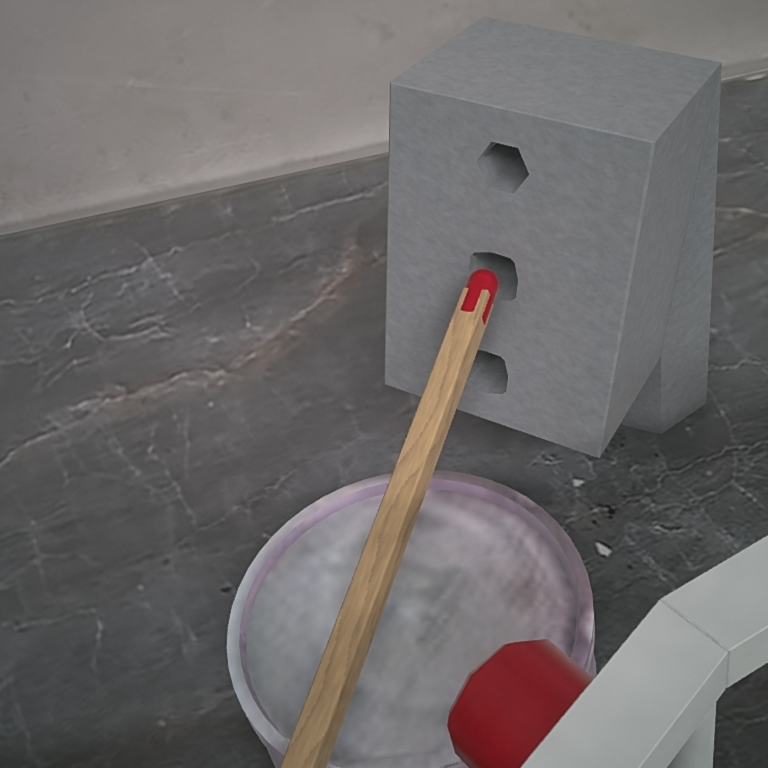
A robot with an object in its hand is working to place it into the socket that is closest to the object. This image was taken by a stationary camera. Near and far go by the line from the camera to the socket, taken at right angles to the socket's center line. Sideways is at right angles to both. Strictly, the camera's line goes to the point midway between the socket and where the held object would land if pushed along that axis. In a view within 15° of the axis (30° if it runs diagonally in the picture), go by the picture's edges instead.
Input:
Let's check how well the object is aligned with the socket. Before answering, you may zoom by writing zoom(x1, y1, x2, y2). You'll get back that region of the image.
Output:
zoom(410, 210, 580, 380)
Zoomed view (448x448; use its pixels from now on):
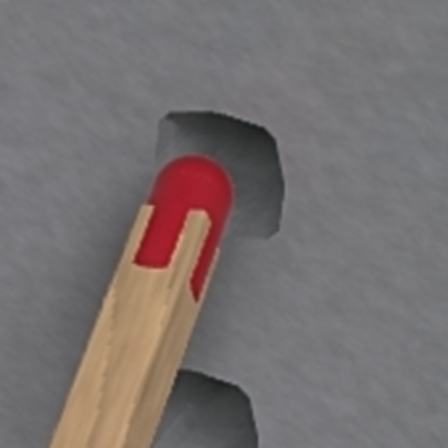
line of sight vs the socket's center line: 38°
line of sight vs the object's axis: 56°
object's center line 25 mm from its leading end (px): [117, 396]

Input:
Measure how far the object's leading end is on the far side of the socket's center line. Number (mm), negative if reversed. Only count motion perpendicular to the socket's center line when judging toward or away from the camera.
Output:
-1

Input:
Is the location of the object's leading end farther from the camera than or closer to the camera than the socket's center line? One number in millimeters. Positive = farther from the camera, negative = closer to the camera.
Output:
-1
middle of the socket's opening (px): [219, 175]

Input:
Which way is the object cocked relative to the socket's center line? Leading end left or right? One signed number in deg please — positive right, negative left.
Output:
-18
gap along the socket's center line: 2 mm
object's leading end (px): [204, 163]

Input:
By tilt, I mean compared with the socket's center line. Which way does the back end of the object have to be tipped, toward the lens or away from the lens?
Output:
Toward the lens

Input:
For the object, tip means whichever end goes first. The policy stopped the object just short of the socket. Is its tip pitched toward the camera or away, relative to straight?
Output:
Its tip is pitched toward the camera.
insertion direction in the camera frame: [0.48, -0.52, 0.70]
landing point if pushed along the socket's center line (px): [211, 155]
